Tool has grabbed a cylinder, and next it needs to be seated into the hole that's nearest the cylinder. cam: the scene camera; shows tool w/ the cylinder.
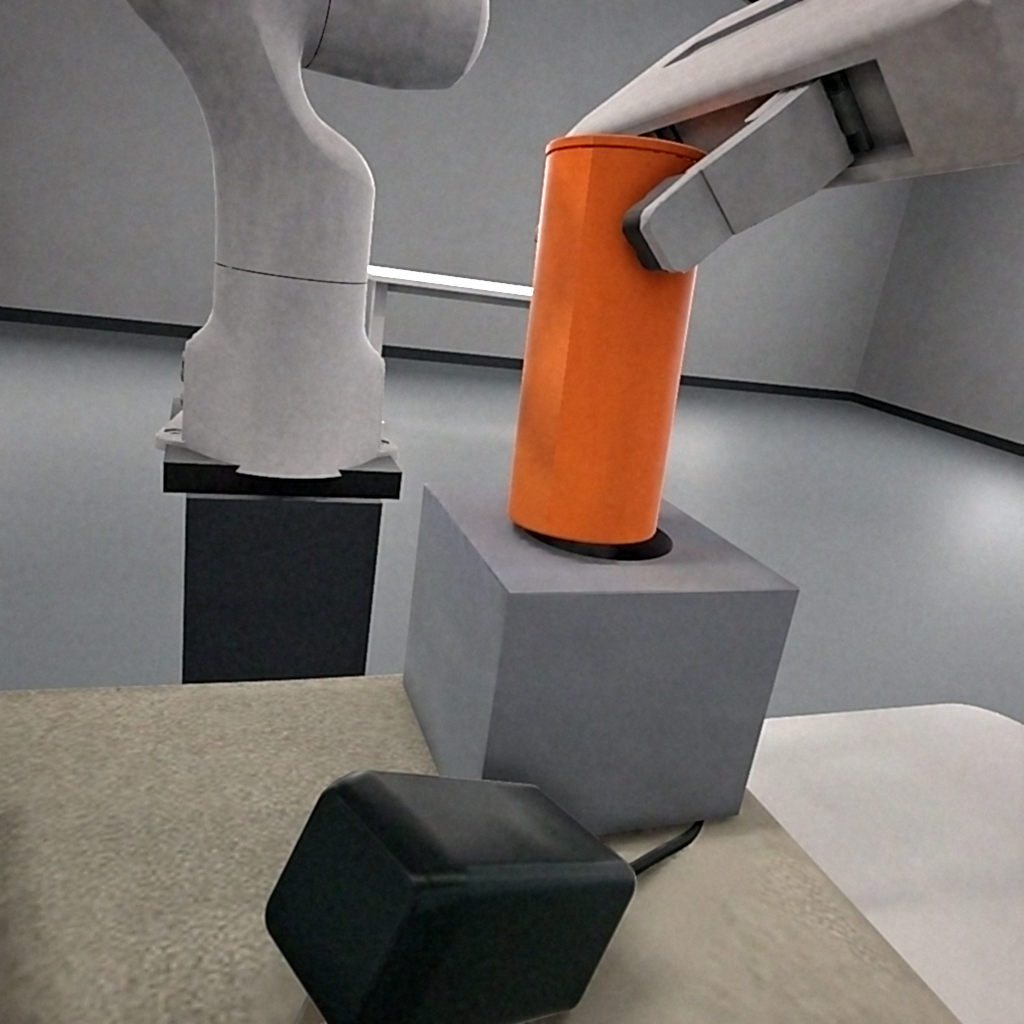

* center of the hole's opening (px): (595, 531)
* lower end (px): (580, 522)
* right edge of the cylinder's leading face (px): (655, 532)
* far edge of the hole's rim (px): (598, 508)
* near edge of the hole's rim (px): (590, 558)
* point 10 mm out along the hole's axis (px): (600, 501)
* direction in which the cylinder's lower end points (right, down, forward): [-0.11, 0.97, 0.23]
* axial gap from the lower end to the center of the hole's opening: 4.6 mm
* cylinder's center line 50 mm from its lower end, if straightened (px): (611, 359)
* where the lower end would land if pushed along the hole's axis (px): (578, 536)
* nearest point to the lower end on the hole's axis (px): (597, 517)
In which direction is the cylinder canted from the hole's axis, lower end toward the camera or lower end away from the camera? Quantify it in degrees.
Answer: toward, 4.6°
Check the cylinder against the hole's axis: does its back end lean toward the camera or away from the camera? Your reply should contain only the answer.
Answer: away
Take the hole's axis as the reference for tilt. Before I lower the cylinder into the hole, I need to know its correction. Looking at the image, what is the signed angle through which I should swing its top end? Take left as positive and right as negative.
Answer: -2.8°
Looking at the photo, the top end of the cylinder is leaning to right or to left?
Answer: left
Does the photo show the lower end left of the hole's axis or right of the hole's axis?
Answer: left
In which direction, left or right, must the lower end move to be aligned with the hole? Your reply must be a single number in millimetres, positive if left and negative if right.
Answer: -4.9
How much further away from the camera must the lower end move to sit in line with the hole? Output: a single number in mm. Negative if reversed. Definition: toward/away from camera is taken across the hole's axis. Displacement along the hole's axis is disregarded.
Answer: 8.0
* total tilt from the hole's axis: 5.4°
